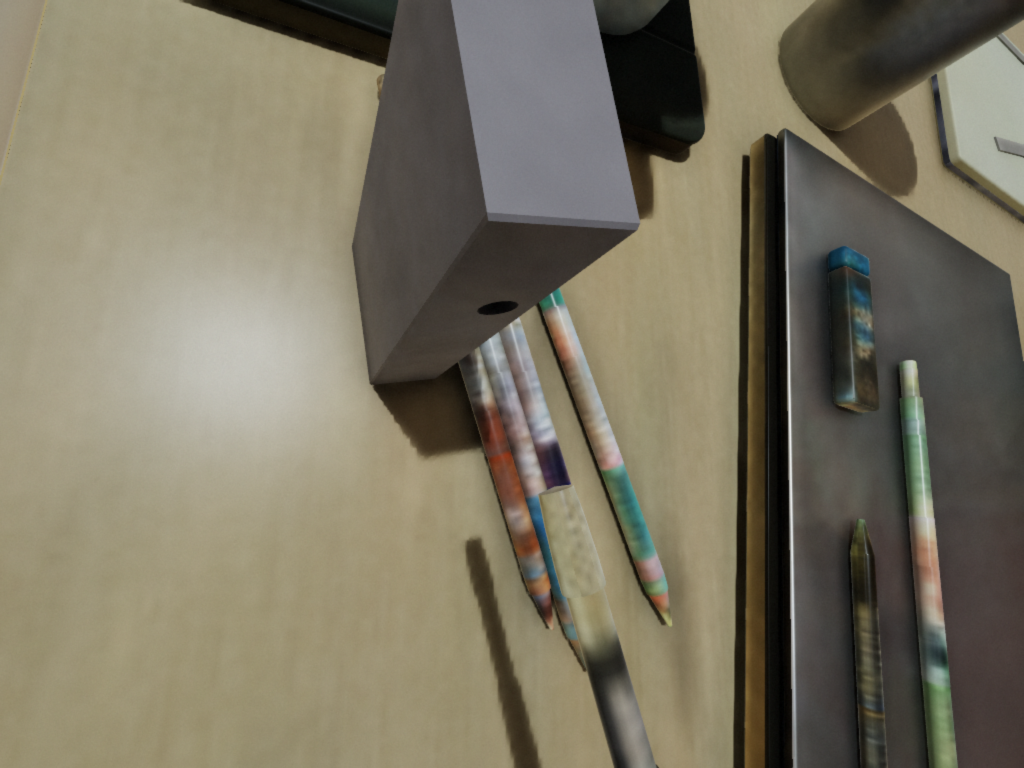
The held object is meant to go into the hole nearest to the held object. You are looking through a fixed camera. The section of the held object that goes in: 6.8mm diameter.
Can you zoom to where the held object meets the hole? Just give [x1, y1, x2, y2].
[270, 150, 850, 730]
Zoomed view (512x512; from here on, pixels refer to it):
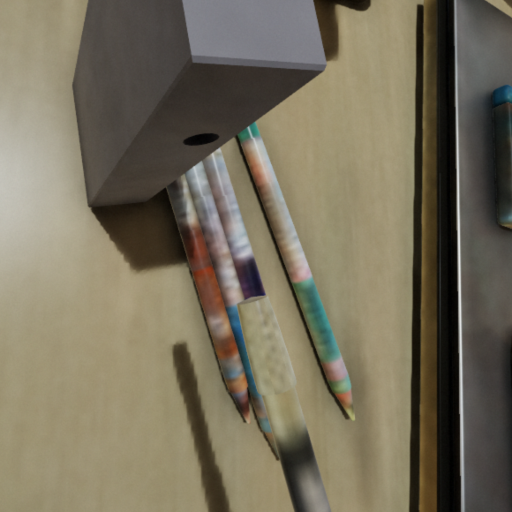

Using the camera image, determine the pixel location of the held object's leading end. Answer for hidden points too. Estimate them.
(251, 297)

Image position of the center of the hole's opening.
(201, 139)

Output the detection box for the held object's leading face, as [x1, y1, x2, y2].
[235, 292, 267, 302]

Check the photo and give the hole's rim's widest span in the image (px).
37 px

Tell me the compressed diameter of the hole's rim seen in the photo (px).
11 px

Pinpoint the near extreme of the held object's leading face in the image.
(252, 299)

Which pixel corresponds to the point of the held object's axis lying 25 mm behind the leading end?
(294, 446)

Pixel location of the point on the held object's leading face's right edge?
(267, 292)

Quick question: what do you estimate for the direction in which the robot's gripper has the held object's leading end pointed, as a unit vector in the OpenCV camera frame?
[-0.27, -0.95, 0.13]

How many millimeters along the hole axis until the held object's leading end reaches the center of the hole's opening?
31.0 mm

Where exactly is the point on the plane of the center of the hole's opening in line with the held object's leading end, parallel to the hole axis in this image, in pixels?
(221, 126)

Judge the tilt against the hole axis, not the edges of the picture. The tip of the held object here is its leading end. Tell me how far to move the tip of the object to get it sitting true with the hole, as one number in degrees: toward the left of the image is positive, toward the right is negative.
-6.2°

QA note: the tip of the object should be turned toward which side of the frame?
Right

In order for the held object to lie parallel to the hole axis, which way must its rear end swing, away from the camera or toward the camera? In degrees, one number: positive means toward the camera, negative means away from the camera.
-0.7

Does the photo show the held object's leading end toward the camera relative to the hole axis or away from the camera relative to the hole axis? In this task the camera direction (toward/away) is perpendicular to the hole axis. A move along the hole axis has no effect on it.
toward

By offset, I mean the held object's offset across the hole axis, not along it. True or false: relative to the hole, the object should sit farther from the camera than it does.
True

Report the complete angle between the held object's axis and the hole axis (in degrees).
6.2°
